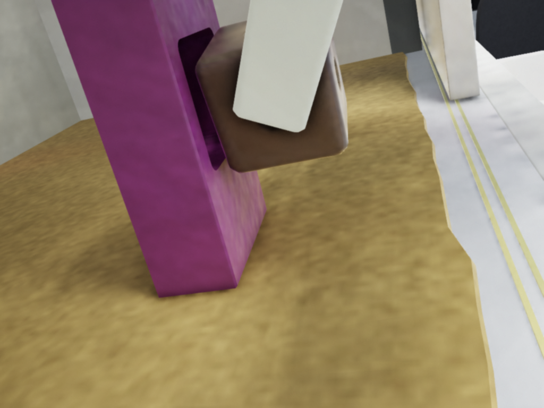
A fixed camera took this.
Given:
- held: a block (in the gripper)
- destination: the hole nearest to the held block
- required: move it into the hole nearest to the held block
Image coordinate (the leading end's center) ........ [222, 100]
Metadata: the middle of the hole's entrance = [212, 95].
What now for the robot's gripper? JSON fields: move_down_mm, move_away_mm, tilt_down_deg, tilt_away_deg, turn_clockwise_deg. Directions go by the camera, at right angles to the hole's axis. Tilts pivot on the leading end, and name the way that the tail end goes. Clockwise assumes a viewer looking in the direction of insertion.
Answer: {"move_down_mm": -1.9, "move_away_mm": -0.2, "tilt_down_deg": 1, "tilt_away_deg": 0, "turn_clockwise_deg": 11}
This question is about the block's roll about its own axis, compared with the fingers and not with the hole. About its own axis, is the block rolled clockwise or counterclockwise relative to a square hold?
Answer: Counterclockwise
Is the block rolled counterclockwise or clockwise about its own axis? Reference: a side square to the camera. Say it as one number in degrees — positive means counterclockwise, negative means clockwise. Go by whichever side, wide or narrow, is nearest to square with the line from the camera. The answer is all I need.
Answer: 20
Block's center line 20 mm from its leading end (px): [286, 85]
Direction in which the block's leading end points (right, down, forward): [-0.96, 0.17, 0.23]
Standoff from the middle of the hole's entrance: 0.25 cm
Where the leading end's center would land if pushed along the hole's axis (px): [214, 102]
